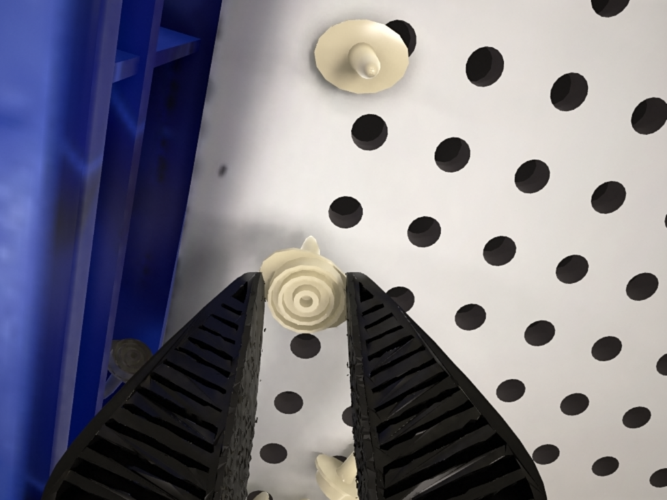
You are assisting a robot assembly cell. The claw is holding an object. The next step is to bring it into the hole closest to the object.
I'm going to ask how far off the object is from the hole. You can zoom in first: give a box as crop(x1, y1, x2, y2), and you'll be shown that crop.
crop(220, 150, 400, 330)
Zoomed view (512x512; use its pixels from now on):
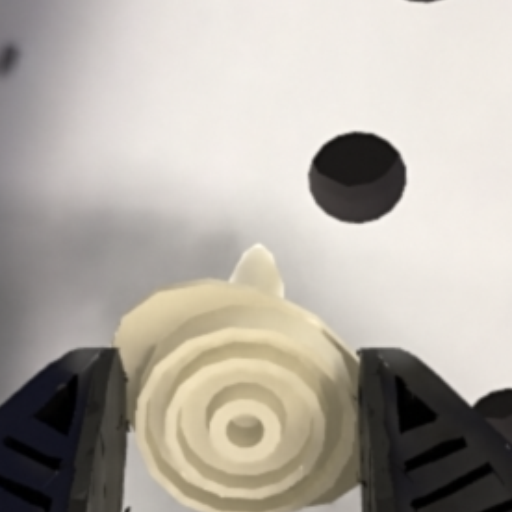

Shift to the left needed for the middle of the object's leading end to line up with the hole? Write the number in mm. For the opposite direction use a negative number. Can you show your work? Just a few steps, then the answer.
Leading end at (258, 243), hole at (357, 178)
Gap along the axis ≈ 9.0 mm
Pushed straight in, it lands at (260, 209)
Its miss has a component of 97.6 px to the left
Scale that way ≈ 9.62 px/mm
Offset = 97.6 / 9.62 = 10.1 mm
Answer: -10.1

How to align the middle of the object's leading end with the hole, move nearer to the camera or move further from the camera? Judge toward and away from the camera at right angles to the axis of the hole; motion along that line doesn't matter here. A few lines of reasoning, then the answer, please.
Leading end at (258, 243), hole at (357, 178)
Gap along the axis ≈ 9.0 mm
Pushed straight in, it lands at (260, 209)
Its miss has a component of 29.0 px further from the camera
Scale that way ≈ 8.95 px/mm
Offset = 29.0 / 8.95 = 3.2 mm
Answer: nearer

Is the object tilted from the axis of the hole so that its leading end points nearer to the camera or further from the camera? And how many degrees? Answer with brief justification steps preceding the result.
Leading end at (258, 243)
30 mm back along its center line: (248, 379)
If it were straight, that would be at (251, 387)
The difference has a component of 7.3 px nearer to the camera
At about 10.85 px/mm, that's 7.3 / 10.85 = 0.7 mm
Its back end leans asin(0.7 / 30) = 1° that way, so its leading end points further from the camera
Answer: further, 1°
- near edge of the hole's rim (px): (357, 131)
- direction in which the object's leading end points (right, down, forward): [-0.01, -0.40, 0.92]
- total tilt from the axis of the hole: 1°
